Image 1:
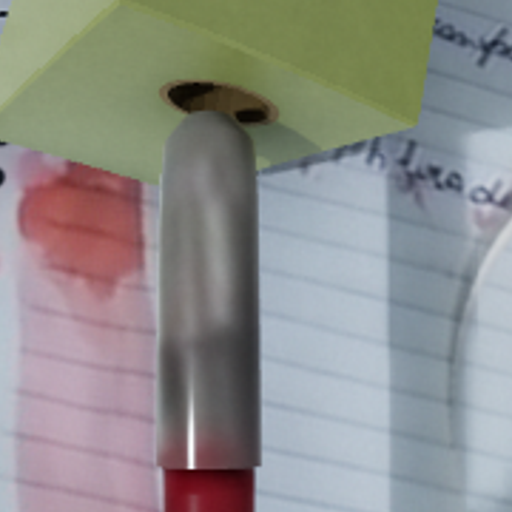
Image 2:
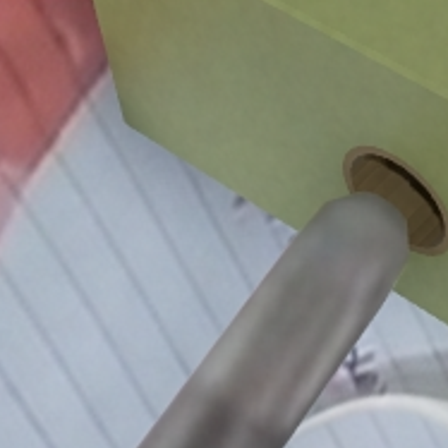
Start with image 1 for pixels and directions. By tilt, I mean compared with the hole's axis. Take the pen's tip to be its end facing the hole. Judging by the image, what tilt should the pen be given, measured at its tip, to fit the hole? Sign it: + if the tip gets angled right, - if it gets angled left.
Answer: 11°
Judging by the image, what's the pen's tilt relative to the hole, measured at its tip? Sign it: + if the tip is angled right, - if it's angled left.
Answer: -11°
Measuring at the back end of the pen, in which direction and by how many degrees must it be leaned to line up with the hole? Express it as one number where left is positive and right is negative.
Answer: +11°
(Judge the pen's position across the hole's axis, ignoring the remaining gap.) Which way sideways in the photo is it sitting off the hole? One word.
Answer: left
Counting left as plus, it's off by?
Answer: 1 mm
